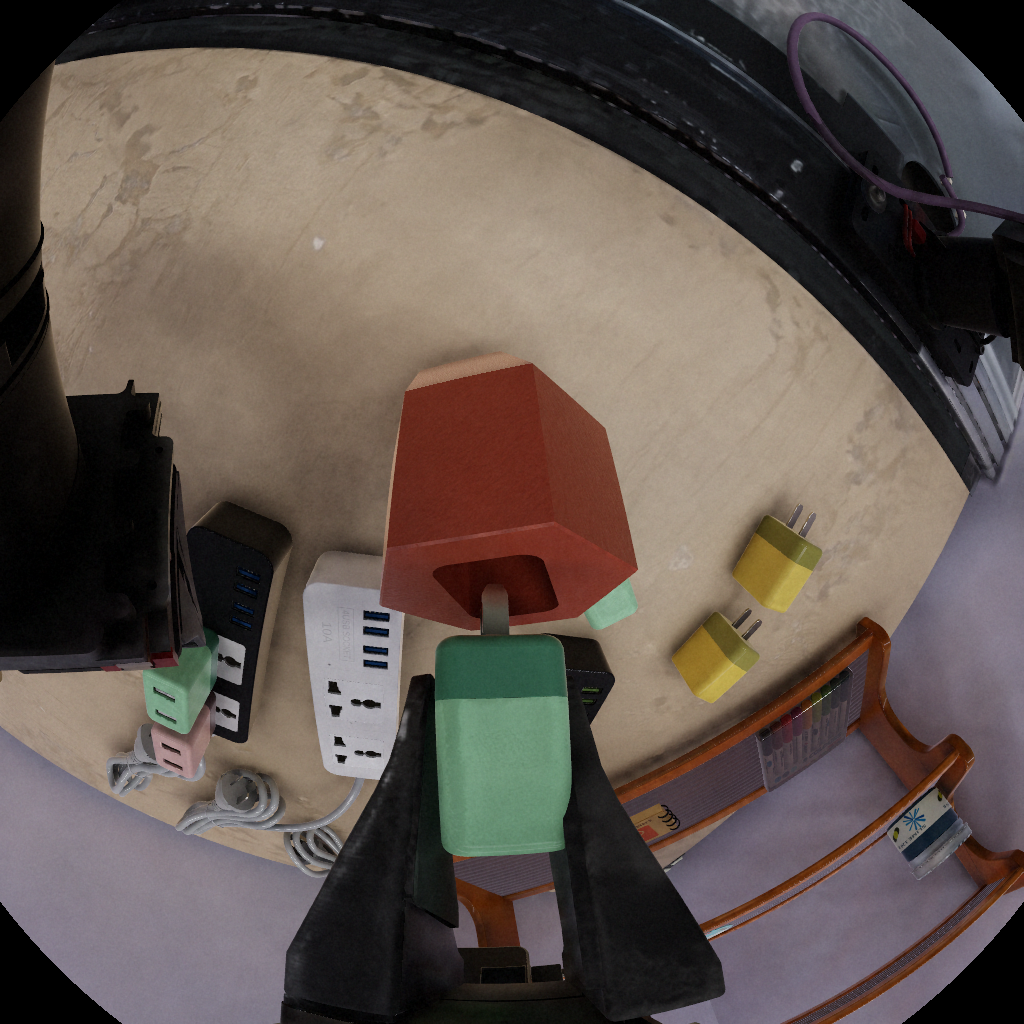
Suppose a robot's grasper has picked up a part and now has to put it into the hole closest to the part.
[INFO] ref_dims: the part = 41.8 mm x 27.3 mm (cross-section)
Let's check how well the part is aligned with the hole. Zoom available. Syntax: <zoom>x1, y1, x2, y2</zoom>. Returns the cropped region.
<zoom>220, 470, 770, 1020</zoom>
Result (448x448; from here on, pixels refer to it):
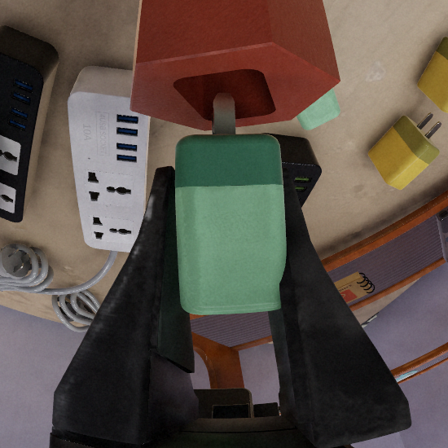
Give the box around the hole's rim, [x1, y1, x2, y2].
[167, 66, 277, 122]
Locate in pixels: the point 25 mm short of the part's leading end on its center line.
(224, 178)
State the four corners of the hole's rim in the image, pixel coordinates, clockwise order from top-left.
(167, 79), (261, 66), (277, 113), (207, 122)
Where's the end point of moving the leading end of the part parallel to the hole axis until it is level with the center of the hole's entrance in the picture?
(221, 92)
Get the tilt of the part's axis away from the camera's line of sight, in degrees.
69
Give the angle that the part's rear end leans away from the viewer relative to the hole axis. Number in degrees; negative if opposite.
1
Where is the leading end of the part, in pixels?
(222, 100)
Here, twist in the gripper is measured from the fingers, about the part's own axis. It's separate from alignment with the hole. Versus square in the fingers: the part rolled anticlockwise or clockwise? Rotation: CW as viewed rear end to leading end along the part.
clockwise
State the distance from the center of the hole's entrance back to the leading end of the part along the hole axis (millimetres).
3
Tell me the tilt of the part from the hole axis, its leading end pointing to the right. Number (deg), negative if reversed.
1
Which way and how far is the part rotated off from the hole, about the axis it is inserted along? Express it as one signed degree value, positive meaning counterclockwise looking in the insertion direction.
-18°
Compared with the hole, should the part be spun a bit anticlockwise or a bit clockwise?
anticlockwise
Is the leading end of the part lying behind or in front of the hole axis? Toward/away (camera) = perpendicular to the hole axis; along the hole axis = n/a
in front
